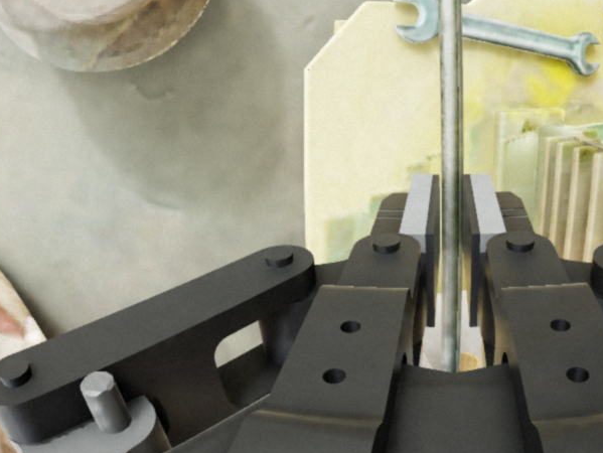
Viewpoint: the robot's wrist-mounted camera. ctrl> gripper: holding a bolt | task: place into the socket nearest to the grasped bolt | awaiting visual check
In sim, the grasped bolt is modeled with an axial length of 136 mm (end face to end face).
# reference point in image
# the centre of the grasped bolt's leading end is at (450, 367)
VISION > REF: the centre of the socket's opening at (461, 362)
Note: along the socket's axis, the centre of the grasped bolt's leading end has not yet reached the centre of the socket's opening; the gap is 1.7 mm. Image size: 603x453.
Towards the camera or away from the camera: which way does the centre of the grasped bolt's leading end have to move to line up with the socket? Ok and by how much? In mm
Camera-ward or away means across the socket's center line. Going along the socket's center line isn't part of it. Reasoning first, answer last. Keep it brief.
Leading end at (450, 367), socket at (461, 362)
Gap along the axis ≈ 1.7 mm
Pushed straight in, it lands at (450, 372)
Its miss has a component of 10.7 px towards the camera
Scale that way ≈ 1.77 px/mm
Offset = 10.7 / 1.77 = 6.0 mm
Final answer: 6.0 mm away
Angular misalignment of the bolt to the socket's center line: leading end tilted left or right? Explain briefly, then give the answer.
Leading end at (450, 367)
50 mm back along its center line: (452, 214)
If it were straight, that would be at (459, 212)
The difference has a component of 7.1 px left
At about 3.76 px/mm, that's 7.1 / 3.76 = 1.9 mm
Its back end leans asin(1.9 / 50) = 2° that way, so its leading end points right
Final answer: right
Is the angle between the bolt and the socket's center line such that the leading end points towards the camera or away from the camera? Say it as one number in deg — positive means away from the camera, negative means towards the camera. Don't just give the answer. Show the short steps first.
If it were straight, the bolt would be seen about 56° from end-on
It's seen about 53° from end-on
Its back end leans 56 - 53 = 3° towards the camera, so its leading end points away from the camera
Final answer: +3
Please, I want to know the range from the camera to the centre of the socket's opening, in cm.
16.3 cm
